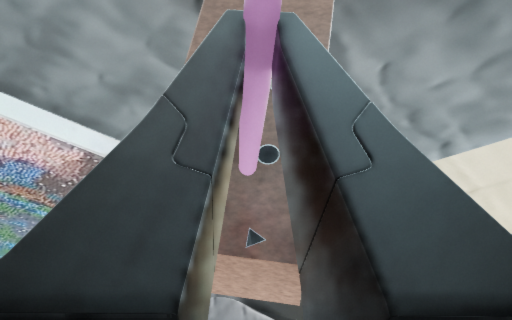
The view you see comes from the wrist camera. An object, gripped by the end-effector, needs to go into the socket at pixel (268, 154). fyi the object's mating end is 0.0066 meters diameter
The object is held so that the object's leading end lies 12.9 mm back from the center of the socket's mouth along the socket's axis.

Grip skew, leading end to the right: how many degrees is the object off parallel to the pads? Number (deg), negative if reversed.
0.1

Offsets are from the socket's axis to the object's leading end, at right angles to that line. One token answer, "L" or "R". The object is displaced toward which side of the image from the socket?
L

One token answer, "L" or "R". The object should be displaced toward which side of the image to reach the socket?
R

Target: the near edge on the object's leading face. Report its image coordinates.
x=247, y=176

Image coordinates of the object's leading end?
x=247, y=168

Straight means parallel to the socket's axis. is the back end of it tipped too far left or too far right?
right

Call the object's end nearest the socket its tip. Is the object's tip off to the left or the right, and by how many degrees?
The left, 5.7°

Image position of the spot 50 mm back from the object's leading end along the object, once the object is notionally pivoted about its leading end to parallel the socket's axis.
x=234, y=54

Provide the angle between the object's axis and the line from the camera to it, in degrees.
28.8 deg

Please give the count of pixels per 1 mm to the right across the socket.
2.9

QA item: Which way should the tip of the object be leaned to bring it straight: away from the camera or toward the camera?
The tip should be leaned 2.4° toward the camera.

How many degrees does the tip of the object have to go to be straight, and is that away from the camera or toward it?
2.4°, toward the camera

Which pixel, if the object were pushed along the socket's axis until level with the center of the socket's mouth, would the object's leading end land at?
x=249, y=188

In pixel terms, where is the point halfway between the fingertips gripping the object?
x=263, y=22

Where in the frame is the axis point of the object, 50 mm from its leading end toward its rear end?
x=257, y=60

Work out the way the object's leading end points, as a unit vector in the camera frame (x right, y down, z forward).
[-0.06, 0.49, 0.87]

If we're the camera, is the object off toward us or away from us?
toward us

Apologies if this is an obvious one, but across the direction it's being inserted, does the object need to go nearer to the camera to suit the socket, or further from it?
further
